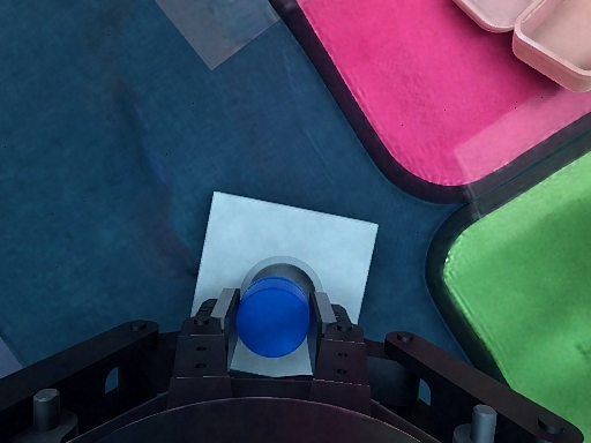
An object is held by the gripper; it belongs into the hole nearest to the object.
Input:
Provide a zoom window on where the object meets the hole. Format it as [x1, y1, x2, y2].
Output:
[230, 250, 360, 380]
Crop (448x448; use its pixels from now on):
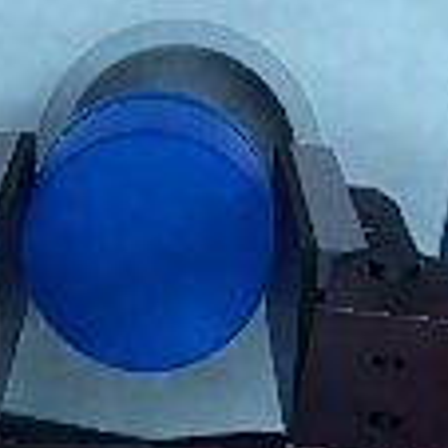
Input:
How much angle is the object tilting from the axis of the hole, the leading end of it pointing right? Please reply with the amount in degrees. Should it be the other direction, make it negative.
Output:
0
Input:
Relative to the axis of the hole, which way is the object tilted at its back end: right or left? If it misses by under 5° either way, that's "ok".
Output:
ok
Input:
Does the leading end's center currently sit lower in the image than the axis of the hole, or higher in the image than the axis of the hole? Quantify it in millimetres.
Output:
0 mm
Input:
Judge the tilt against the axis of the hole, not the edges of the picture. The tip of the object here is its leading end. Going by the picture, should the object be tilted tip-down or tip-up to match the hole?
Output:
tip-down
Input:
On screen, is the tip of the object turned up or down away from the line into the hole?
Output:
up
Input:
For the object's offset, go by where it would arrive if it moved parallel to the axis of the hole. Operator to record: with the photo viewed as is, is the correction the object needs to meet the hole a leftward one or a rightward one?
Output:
Rightward
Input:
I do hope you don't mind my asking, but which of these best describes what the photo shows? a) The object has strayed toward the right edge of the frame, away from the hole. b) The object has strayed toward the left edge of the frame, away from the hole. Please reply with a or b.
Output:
b
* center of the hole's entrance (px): (178, 163)
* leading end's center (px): (152, 204)
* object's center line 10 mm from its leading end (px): (151, 234)
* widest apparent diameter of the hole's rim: 237 px
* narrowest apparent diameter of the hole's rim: 235 px
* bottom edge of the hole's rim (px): (178, 281)
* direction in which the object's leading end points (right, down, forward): [-0.03, -0.15, 0.99]
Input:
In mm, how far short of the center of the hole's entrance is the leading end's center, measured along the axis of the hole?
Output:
Can't tell exactly from nearly end-on: roughly 10 to 32 mm. A side view would help.
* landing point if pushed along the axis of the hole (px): (156, 164)
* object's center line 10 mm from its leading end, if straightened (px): (150, 227)
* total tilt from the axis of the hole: 5°
